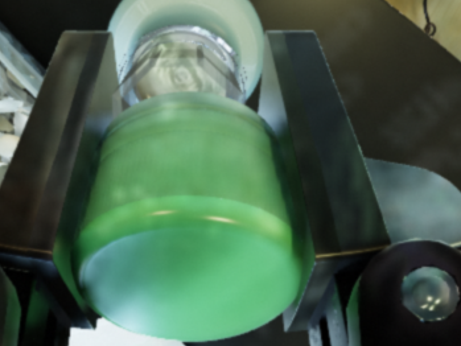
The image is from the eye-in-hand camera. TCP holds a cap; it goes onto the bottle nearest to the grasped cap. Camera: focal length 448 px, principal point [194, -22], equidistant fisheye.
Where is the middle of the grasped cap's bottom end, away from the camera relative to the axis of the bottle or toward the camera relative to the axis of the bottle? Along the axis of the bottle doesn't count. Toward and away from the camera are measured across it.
away
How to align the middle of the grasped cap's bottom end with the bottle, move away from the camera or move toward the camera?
toward
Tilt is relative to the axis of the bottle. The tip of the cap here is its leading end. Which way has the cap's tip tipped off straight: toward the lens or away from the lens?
Toward the lens, by 14.8°.
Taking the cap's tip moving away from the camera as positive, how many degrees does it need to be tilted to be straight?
14.8°
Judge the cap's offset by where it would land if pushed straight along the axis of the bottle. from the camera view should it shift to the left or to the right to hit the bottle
to the left
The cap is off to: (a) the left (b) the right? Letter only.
b
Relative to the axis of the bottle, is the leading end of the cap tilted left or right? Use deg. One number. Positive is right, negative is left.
-0.7
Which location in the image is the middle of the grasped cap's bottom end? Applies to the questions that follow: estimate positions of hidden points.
[189, 170]
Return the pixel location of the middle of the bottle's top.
[177, 121]
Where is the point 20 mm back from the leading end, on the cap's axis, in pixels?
[187, 288]
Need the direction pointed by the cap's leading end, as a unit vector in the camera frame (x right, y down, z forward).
[0.00, -0.25, 0.97]
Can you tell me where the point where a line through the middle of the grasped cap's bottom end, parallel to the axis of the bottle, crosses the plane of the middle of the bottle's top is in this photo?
[189, 151]
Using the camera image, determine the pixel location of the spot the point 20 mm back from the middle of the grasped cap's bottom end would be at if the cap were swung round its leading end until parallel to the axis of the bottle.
[187, 253]
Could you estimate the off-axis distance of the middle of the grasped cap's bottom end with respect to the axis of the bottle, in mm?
5.2 mm
